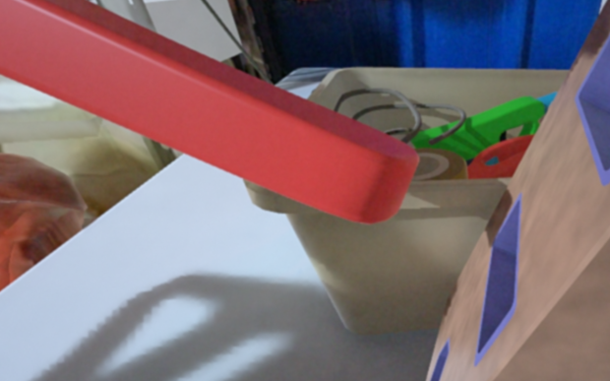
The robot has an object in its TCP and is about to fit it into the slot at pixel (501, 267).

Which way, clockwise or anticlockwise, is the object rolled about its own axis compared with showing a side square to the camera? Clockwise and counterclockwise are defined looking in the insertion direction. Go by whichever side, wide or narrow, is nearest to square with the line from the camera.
clockwise

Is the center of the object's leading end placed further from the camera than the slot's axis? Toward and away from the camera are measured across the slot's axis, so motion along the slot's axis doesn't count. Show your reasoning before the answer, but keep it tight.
Leading end at (408, 187), slot at (501, 267)
Gap along the axis ≈ 25.8 mm
Pushed straight in, it lands at (505, 229)
Its miss has a component of 10.8 px further from the camera
Scale that way ≈ 0.88 px/mm
Offset = 10.8 / 0.88 = 12.3 mm
Answer: yes

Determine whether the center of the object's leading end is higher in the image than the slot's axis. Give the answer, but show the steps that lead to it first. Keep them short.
Leading end at (408, 187), slot at (501, 267)
Gap along the axis ≈ 25.8 mm
Pushed straight in, it lands at (505, 229)
Its miss has a component of 36.8 px toward the top of the picture
Scale that way ≈ 4.23 px/mm
Offset = 36.8 / 4.23 = 8.7 mm
Answer: yes

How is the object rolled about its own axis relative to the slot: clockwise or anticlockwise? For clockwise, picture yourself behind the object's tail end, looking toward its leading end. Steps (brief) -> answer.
Across its leading end, its midline runs from (396, 215) to (419, 159)
Matched to the slot, that would run from (399, 211) to (417, 162)
So it's rolled about 20° anticlockwise
Answer: anticlockwise

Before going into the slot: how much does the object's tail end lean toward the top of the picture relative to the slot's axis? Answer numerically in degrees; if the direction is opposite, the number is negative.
1

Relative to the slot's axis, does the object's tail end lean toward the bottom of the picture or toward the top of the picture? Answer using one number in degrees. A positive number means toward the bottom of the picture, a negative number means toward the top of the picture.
-1

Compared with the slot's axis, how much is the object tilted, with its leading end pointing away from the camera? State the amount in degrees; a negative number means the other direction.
1

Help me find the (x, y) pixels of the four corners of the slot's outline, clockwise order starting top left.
(519, 197), (513, 304), (476, 356), (493, 244)
